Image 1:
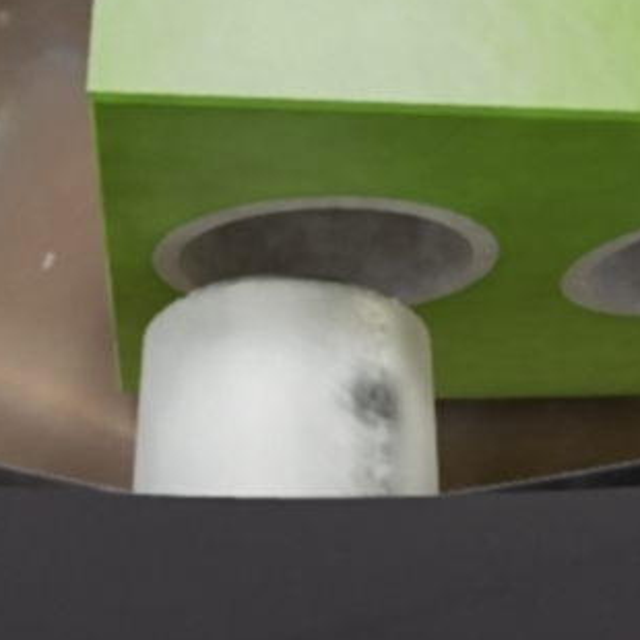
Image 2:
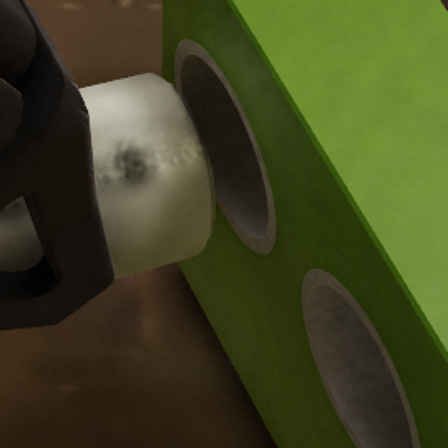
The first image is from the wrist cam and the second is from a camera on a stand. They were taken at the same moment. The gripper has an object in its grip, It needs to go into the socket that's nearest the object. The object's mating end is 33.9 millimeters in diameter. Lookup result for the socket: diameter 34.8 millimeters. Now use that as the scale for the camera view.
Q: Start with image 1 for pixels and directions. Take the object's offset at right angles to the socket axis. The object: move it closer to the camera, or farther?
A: Closer
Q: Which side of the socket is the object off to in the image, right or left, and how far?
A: Left, 4.7 mm
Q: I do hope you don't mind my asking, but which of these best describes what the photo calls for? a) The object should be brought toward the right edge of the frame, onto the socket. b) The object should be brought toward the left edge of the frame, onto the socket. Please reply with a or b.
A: a
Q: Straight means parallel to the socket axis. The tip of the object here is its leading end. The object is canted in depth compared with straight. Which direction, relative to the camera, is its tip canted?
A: Away from the camera
